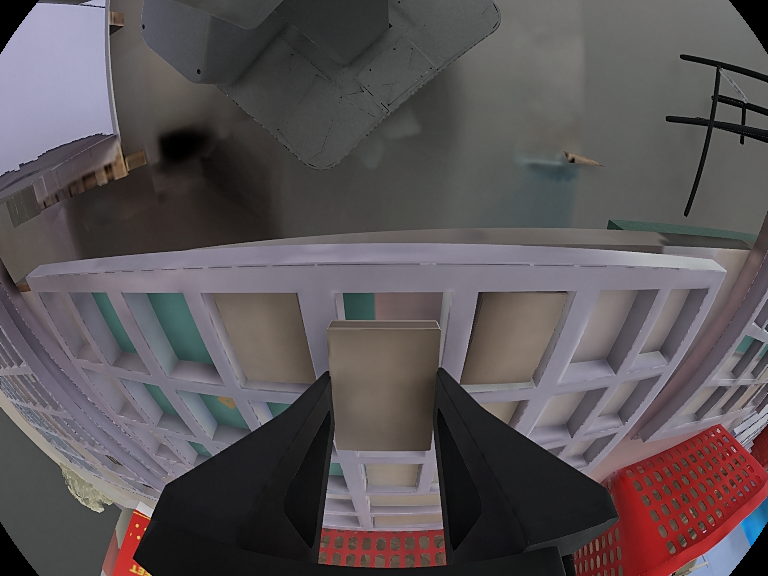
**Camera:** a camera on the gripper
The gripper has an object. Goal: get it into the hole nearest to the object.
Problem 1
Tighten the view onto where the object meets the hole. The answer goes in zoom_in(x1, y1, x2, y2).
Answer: zoom_in(190, 200, 470, 480)
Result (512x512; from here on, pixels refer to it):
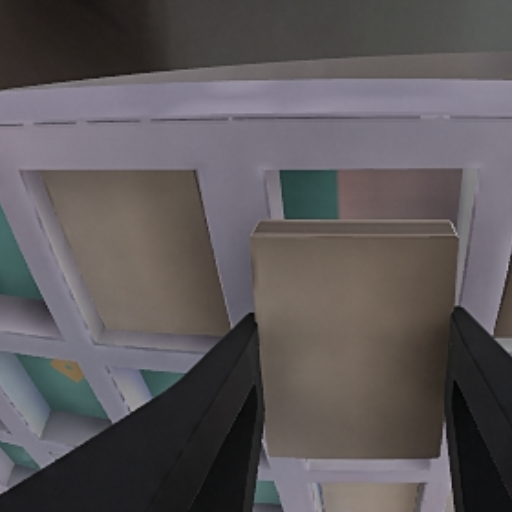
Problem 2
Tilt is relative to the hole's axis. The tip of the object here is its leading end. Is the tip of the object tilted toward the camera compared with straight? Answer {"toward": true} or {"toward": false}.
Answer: {"toward": false}
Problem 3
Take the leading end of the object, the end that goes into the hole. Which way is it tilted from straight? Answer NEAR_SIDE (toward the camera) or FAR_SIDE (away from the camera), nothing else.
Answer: FAR_SIDE
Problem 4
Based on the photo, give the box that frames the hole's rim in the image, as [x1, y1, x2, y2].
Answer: [263, 167, 479, 357]
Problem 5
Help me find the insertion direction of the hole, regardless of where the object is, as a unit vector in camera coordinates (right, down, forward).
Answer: [0.02, -0.54, 0.84]
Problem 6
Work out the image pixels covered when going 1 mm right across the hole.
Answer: 4.7
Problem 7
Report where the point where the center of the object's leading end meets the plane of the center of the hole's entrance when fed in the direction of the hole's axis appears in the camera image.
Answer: x=355, y=300
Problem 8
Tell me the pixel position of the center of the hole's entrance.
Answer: x=371, y=278
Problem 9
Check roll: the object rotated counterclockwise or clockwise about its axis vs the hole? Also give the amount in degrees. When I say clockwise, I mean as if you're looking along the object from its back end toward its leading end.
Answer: clockwise, 0.6 degrees
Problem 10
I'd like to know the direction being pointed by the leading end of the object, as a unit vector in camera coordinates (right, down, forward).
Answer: [0.01, -0.21, 0.98]
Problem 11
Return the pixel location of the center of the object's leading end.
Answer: x=354, y=337
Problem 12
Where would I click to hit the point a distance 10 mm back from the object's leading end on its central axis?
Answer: x=353, y=362
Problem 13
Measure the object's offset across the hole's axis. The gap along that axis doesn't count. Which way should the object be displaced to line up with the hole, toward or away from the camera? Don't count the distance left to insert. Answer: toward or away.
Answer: toward
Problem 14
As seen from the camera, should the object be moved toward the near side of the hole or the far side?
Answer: near
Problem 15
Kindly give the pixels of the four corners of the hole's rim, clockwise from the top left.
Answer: x=263, y=168, x=479, y=167, x=450, y=357, x=289, y=357
